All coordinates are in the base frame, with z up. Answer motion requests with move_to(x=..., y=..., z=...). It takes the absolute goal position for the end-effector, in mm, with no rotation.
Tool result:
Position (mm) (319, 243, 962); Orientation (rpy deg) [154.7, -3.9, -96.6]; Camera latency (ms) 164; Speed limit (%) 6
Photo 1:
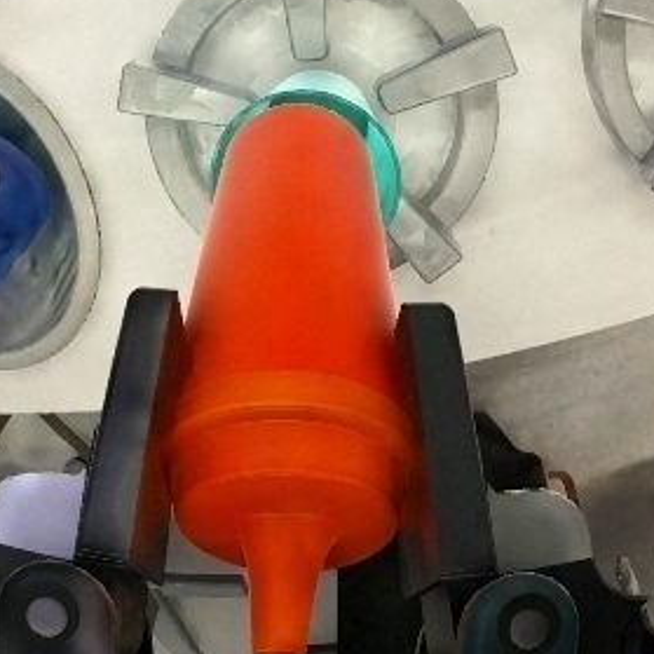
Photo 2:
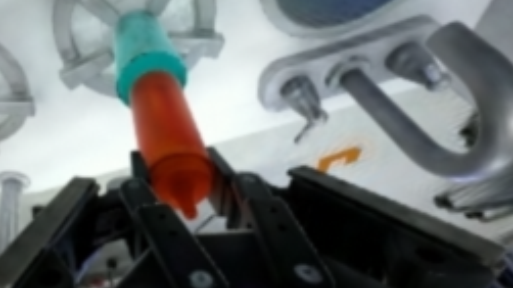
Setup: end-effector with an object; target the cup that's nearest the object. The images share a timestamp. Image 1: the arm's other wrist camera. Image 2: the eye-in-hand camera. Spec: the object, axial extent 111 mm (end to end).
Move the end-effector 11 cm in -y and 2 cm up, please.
move_to(x=319, y=133, z=982)
